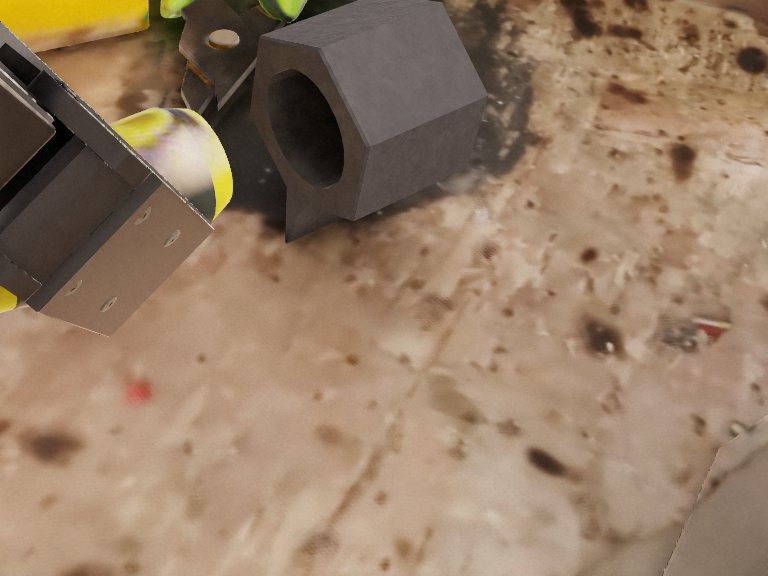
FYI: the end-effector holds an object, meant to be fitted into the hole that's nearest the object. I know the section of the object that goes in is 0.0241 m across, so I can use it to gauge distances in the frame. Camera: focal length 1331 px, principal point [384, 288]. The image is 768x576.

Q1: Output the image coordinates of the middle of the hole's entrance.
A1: [304, 129]
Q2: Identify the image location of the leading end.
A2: [210, 154]
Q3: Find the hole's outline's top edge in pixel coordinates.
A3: [280, 69]
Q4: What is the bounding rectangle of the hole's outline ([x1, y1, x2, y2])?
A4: [267, 67, 344, 189]
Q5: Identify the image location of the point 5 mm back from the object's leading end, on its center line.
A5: [187, 164]
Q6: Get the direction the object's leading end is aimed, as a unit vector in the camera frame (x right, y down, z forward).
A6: [0.77, -0.41, 0.49]
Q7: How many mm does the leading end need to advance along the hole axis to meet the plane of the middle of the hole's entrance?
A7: 22.7 mm
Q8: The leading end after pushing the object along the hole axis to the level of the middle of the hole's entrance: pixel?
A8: [308, 114]
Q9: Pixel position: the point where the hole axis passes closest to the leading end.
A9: [207, 169]
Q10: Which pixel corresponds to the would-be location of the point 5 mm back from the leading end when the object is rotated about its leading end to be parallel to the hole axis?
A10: [187, 164]
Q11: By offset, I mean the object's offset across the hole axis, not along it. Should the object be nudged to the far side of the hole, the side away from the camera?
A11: Yes
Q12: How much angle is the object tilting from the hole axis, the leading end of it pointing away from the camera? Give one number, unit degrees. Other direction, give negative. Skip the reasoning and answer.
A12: -1
